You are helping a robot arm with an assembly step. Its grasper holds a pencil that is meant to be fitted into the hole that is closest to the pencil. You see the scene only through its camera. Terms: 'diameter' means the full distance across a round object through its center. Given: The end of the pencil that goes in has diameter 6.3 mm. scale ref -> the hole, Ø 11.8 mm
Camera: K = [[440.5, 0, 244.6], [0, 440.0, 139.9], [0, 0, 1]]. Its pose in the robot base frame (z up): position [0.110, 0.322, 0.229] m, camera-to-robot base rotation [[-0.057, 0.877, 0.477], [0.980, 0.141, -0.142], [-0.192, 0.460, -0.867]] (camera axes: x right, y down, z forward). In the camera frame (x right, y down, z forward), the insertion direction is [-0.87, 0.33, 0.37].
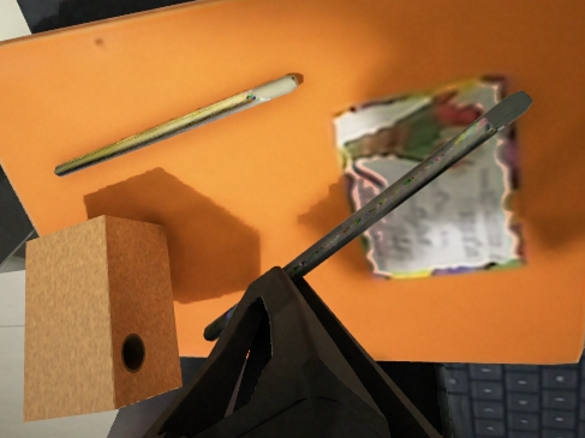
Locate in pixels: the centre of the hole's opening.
[133, 352]
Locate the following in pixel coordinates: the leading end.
[206, 336]
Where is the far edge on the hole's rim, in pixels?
[143, 350]
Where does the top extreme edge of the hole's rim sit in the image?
[132, 336]
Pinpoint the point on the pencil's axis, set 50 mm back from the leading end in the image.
[307, 260]
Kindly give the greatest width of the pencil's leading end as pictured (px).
15 px
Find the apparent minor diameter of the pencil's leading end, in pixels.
8 px
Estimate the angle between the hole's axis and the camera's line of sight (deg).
49 deg
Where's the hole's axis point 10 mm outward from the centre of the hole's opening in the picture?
[154, 348]
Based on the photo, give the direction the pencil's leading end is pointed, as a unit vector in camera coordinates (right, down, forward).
[-0.72, 0.64, 0.27]
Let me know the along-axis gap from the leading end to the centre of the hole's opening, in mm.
31 mm
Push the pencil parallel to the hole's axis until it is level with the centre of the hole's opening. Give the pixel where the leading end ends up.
[141, 349]
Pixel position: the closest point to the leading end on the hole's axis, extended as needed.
[199, 340]
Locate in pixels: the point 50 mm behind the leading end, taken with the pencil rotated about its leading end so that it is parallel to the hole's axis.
[333, 312]
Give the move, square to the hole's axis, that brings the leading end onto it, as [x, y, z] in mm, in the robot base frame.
[-2.7, -1.6, 4.0]
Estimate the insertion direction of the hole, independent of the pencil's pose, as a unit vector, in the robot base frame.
[0.51, -0.86, 0.00]
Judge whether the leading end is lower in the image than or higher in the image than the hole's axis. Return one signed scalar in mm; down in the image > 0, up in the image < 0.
-1
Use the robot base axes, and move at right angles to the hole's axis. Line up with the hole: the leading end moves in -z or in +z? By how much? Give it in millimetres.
+z, 4 mm
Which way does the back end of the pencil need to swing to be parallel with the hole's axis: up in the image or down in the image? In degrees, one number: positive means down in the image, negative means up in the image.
20
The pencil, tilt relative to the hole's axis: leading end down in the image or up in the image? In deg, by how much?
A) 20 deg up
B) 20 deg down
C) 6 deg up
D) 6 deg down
B
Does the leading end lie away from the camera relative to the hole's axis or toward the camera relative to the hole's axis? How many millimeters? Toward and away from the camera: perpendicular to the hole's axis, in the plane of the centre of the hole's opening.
away, 5 mm
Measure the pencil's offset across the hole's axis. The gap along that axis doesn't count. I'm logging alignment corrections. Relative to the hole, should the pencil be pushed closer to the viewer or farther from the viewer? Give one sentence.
It should be pushed closer to the viewer.
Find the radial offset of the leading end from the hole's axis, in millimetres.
5 mm
